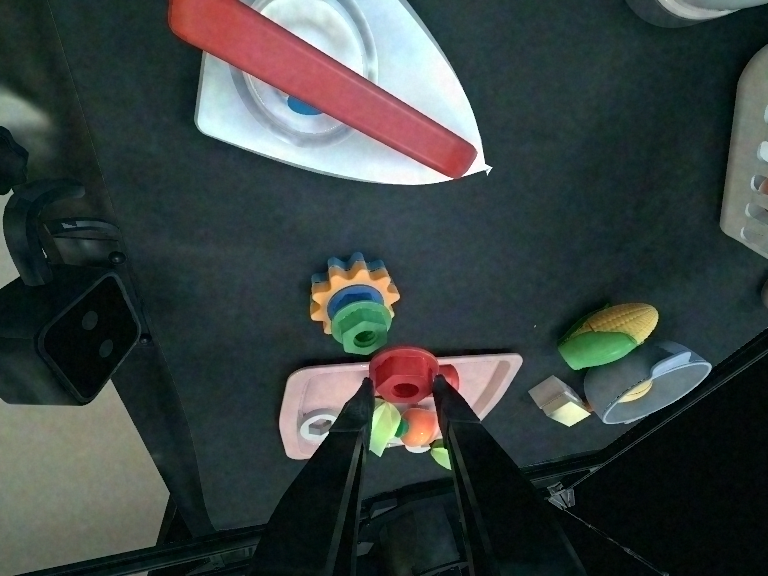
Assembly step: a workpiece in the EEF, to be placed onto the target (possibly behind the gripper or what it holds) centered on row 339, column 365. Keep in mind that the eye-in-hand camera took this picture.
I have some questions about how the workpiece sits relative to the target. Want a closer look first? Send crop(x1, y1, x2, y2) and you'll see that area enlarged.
crop(330, 290, 480, 440)
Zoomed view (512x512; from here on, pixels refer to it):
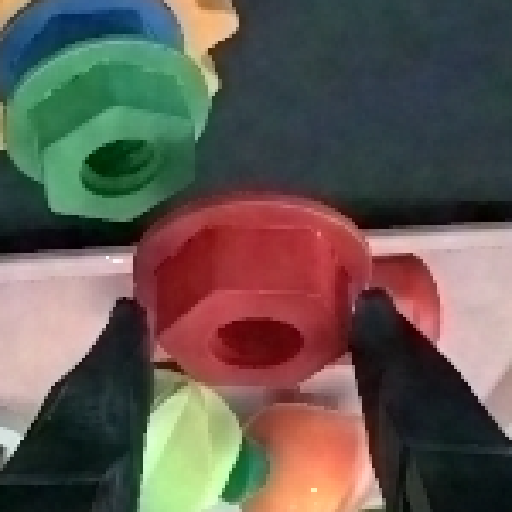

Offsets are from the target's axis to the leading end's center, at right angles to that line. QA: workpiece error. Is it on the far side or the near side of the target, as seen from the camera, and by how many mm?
Far side, 5 mm

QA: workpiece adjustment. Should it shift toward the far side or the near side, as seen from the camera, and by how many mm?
Near side, 5 mm

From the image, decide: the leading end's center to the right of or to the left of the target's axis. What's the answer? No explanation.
Right
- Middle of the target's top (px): [120, 169]
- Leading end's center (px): [251, 263]
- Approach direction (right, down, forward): [-0.24, -0.61, 0.76]
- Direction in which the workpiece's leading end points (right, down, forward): [0.00, -0.66, 0.75]
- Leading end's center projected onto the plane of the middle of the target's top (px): [215, 162]
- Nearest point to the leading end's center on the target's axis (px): [146, 274]
